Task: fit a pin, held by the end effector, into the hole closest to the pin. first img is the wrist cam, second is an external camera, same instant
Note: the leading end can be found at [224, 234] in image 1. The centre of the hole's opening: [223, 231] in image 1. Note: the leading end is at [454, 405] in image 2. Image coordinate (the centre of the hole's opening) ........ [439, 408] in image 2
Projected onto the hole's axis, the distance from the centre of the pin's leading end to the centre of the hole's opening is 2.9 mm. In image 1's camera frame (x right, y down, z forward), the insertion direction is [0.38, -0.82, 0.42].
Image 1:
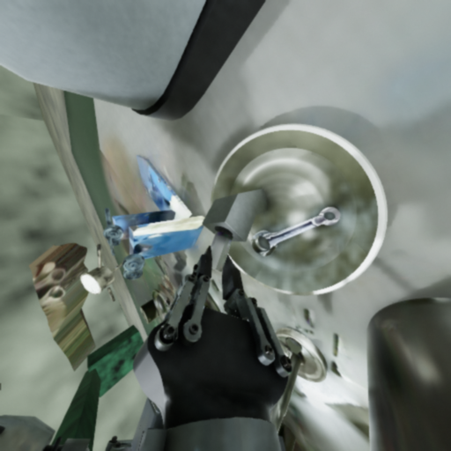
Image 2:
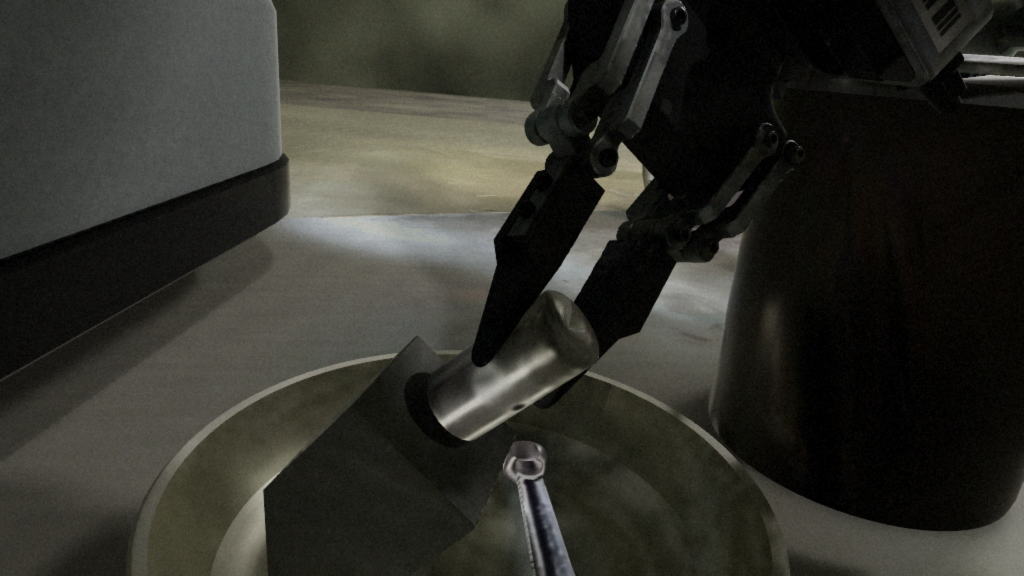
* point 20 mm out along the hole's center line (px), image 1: [217, 244]
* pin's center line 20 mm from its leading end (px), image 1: [219, 248]
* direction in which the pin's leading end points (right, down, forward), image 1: [0.33, -0.87, 0.36]
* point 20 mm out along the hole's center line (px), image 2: [483, 371]
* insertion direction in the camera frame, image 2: [-0.67, 0.62, 0.42]
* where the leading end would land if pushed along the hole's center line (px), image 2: [448, 410]
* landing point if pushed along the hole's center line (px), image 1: [225, 232]
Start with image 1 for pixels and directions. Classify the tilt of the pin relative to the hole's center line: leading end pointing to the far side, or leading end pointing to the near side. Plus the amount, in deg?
4 degrees to the near side
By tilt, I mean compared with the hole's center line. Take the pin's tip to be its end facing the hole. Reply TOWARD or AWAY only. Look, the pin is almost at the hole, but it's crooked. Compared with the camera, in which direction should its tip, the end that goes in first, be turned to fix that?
AWAY
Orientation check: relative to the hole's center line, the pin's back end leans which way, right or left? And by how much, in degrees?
4 degrees right
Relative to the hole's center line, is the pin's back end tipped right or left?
right
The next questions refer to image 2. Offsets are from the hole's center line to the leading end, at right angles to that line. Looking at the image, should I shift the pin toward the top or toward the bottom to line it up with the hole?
Shift it toward the top of the image.
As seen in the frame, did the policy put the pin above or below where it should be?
Below
